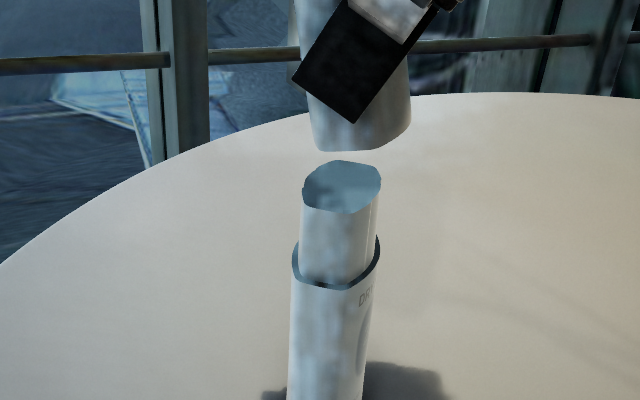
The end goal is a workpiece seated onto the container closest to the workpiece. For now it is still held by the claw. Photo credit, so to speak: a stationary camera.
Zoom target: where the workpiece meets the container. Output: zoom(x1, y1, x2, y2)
zoom(240, 100, 420, 280)
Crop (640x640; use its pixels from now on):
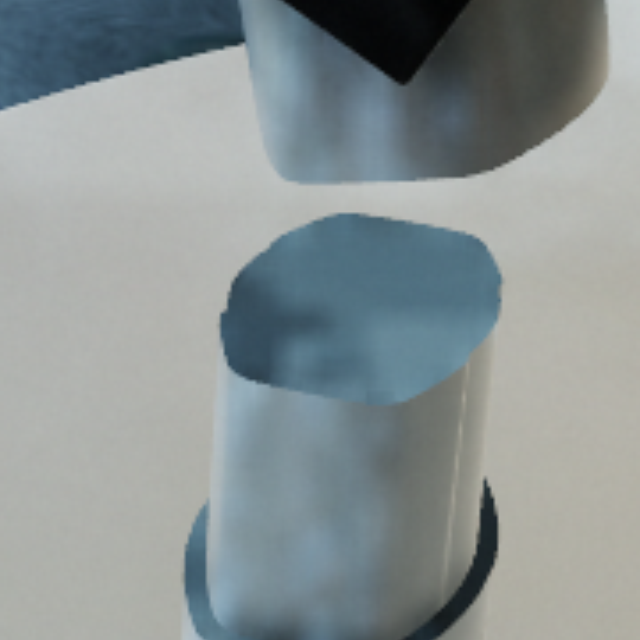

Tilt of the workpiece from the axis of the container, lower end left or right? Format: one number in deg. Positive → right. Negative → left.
12

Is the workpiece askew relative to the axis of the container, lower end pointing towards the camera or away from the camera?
Towards

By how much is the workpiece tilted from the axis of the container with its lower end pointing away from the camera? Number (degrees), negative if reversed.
-4

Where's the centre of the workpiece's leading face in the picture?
[438, 93]

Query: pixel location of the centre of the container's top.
[365, 297]

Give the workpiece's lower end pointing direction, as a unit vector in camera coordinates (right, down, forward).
[0.14, 0.91, 0.40]

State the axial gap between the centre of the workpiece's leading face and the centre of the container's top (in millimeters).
20.9

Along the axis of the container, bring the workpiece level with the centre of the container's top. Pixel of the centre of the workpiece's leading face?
[418, 299]
